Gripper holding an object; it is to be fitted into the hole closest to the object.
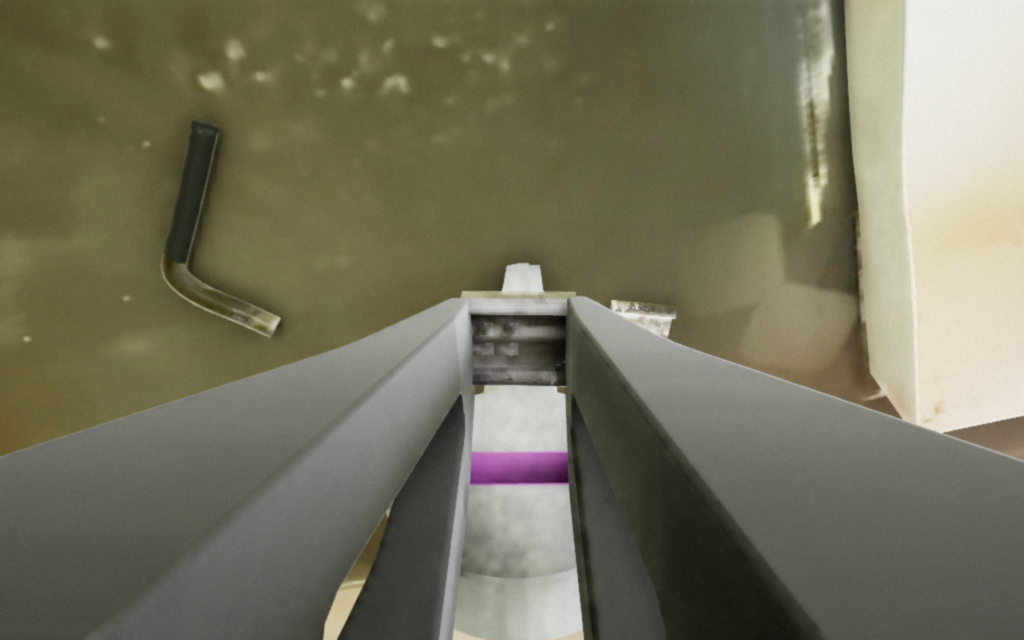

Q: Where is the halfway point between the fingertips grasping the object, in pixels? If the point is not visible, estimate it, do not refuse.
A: (519, 339)
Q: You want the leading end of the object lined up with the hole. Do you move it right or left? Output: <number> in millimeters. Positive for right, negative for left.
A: -0.7
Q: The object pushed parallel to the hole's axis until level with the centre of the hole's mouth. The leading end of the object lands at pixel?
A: (522, 457)
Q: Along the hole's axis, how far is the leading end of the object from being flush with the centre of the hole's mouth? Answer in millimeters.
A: 14.3 mm
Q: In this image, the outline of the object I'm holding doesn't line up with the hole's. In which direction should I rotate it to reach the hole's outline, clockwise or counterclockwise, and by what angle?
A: Counterclockwise, 3°.
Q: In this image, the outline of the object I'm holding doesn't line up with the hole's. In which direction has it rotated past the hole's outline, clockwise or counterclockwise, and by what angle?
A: Clockwise, 3°.
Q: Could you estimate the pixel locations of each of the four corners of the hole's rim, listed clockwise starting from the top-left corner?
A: (461, 453), (576, 452), (578, 483), (457, 483)
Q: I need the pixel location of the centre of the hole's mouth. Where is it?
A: (518, 467)
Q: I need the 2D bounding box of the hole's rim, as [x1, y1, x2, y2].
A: [457, 452, 578, 483]
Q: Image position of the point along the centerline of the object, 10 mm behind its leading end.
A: (518, 319)
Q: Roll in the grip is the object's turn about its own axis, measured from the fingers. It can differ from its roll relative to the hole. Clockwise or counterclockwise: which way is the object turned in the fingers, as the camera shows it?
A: clockwise
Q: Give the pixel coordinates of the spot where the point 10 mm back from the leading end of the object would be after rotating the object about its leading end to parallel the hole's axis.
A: (518, 319)
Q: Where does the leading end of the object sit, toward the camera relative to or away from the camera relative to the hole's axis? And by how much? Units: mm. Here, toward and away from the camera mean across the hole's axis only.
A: Away, 2.3 mm
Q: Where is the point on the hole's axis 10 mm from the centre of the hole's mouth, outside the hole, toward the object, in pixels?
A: (516, 415)
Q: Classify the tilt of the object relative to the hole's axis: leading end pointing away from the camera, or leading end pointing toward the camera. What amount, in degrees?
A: Toward, 1 degree
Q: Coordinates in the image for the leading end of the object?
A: (520, 380)
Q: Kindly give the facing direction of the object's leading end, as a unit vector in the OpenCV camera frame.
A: [0.03, 0.86, 0.51]
